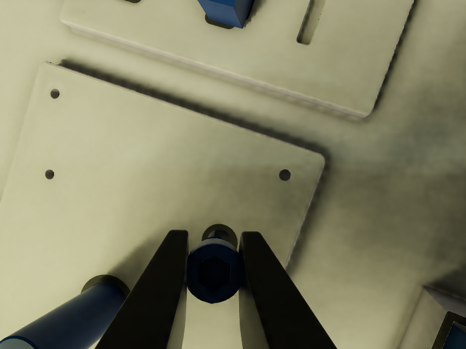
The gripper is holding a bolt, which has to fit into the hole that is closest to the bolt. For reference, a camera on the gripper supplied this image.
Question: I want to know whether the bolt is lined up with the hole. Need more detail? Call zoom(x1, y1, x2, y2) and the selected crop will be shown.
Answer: zoom(140, 190, 270, 320)
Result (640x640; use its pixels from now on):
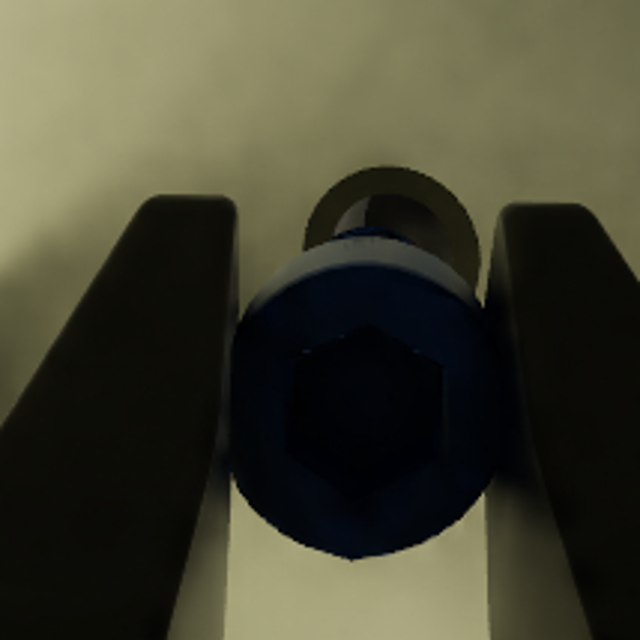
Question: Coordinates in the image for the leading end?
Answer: (368, 293)
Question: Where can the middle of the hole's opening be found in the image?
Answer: (390, 257)
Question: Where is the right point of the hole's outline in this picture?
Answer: (453, 259)
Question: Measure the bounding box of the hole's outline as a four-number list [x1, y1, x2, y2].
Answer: [328, 194, 452, 320]
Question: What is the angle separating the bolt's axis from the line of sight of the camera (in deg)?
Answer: 10°
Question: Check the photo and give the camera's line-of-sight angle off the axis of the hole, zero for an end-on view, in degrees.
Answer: 18°
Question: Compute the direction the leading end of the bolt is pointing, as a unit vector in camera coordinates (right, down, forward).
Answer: [-0.05, 0.04, 1.00]
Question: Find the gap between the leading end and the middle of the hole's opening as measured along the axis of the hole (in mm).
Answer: 15.8 mm
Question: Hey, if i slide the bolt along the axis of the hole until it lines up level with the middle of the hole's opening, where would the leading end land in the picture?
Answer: (424, 237)
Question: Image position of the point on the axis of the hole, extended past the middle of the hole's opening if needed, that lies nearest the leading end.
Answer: (330, 315)
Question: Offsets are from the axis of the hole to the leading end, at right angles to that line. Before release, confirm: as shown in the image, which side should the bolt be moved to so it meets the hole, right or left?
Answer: Left
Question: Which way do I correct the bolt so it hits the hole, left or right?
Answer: left
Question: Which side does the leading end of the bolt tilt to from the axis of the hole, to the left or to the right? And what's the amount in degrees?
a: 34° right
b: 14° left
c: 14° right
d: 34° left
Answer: b
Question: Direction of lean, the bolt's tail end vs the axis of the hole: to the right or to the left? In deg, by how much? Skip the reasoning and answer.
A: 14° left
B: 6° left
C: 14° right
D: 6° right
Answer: C
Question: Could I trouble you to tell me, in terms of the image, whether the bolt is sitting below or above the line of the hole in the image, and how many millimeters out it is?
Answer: Above, 1.5 mm
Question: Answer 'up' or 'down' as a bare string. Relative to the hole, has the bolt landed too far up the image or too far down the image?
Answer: up
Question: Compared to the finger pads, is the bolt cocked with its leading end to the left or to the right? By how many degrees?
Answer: Right, 3°
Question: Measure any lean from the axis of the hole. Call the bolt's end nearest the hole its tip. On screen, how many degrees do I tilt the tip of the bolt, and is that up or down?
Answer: 4°, up
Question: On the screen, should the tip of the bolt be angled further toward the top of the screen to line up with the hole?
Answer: Yes
